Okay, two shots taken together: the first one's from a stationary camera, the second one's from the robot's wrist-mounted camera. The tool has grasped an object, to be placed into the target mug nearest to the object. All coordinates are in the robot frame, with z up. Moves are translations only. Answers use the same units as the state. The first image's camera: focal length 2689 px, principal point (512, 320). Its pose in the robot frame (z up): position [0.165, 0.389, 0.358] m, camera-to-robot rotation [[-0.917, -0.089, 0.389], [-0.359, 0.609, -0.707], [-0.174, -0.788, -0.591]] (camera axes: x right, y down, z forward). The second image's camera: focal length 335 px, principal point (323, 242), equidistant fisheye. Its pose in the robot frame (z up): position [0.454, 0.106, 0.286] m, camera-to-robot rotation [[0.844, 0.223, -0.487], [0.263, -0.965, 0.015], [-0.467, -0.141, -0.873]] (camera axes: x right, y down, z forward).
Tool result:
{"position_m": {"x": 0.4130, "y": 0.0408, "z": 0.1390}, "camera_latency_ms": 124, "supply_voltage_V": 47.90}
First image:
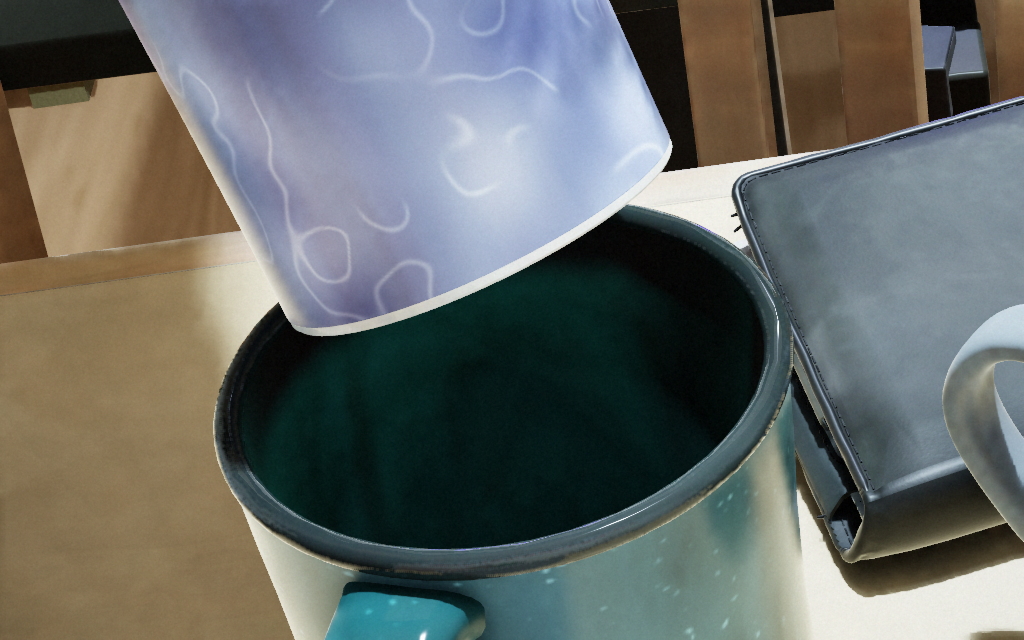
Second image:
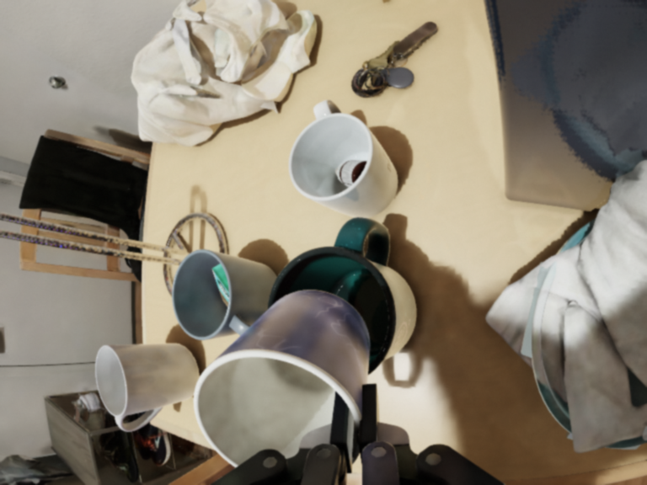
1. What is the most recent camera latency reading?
124 ms
